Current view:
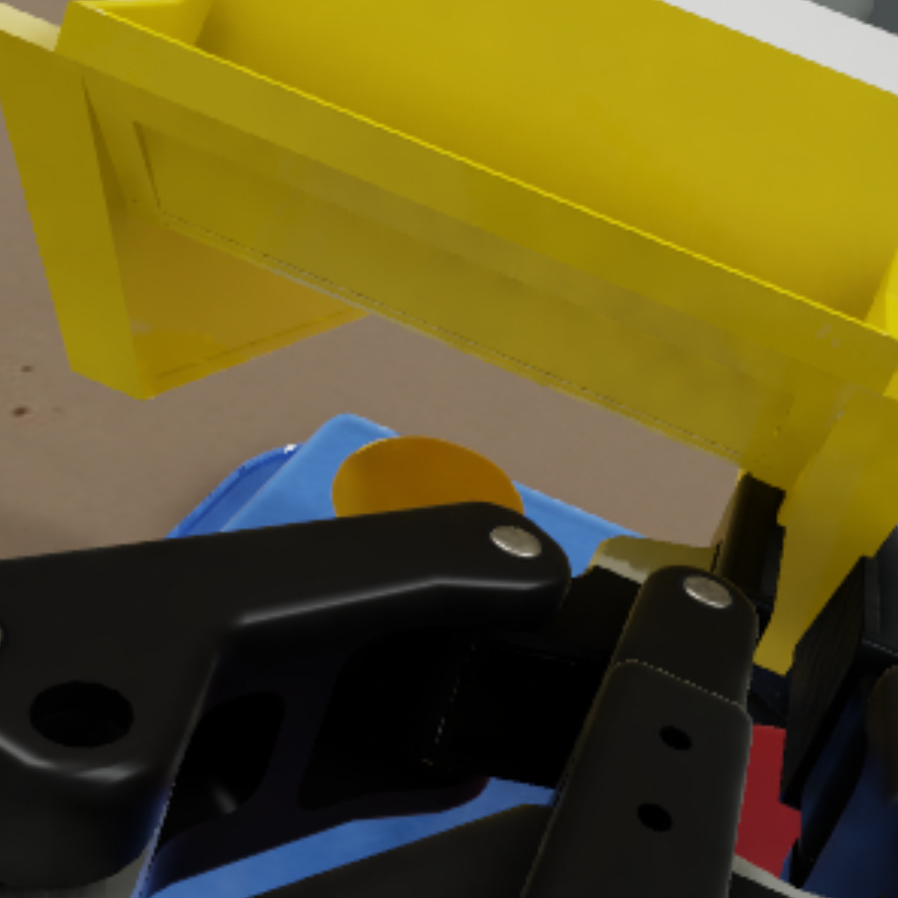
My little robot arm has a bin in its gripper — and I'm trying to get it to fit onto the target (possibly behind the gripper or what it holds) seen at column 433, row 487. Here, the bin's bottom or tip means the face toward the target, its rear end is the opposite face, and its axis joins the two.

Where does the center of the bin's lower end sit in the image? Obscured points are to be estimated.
(528,416)

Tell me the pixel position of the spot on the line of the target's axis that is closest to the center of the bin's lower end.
(459,395)

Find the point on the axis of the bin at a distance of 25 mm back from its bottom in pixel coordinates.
(573,299)

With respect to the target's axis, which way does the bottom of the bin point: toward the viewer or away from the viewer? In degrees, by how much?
18° toward

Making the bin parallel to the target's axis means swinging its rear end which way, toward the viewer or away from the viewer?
toward

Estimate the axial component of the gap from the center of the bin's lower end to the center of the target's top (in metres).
0.0235

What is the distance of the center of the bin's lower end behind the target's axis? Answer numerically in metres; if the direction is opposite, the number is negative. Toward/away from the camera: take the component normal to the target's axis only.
-0.0003

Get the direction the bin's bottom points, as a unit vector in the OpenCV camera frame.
[-0.37, 0.91, 0.21]

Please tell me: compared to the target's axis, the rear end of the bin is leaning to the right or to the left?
right

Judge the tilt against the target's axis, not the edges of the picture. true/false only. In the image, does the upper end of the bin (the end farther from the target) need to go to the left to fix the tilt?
true

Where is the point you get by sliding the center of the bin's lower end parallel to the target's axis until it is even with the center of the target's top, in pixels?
(499,507)

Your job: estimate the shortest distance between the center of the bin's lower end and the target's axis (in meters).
0.0140
